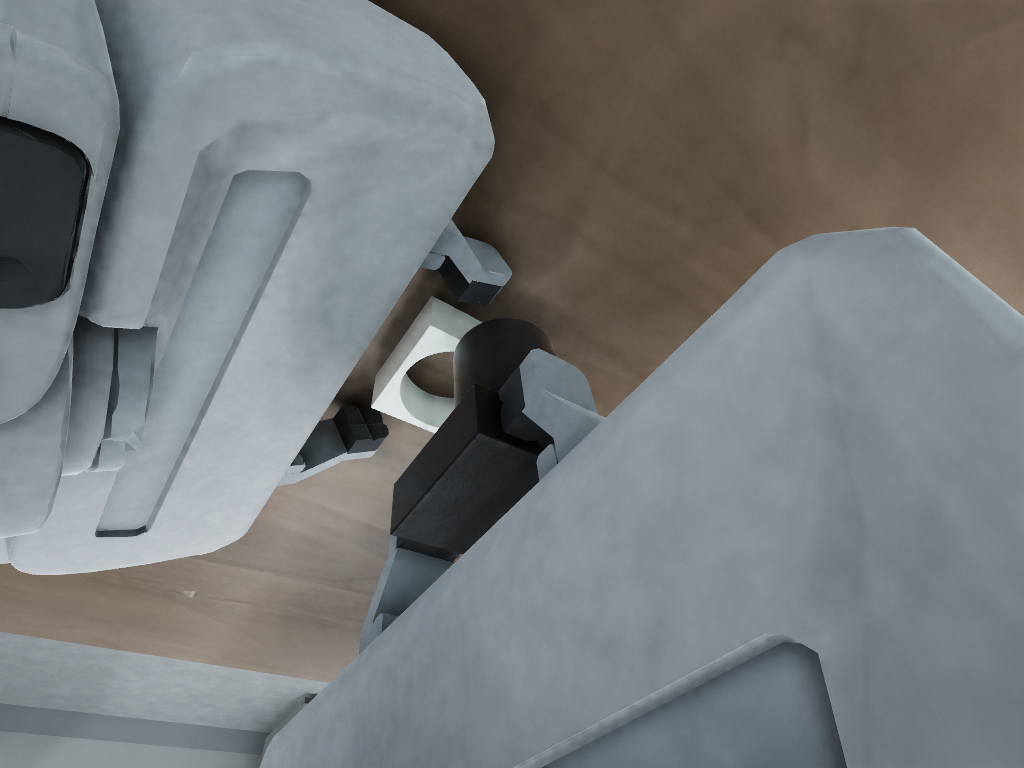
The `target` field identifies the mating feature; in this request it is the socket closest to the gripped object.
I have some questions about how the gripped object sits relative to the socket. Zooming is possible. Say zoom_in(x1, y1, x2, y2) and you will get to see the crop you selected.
zoom_in(310, 0, 780, 470)
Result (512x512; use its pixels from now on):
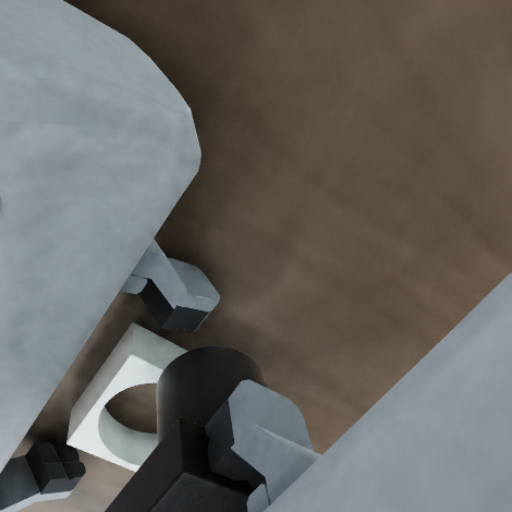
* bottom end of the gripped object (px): (211, 390)
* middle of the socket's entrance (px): (155, 427)
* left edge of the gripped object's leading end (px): (156, 394)
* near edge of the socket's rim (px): (150, 383)
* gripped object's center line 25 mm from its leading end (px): (218, 443)
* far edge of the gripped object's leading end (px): (212, 431)
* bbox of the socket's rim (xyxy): [97, 383, 211, 467]
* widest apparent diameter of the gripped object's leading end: 110 px
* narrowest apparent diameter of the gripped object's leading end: 85 px
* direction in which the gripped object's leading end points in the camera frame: [-0.10, -0.66, 0.74]
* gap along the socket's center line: 9.7 mm
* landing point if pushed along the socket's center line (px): (209, 372)
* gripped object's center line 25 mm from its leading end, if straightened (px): (217, 443)

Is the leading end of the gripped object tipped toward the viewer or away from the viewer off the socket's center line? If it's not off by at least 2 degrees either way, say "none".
none

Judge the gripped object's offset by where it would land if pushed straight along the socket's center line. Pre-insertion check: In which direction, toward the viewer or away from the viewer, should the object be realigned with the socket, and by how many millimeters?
Away from the viewer, 23.6 mm

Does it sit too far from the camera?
No.
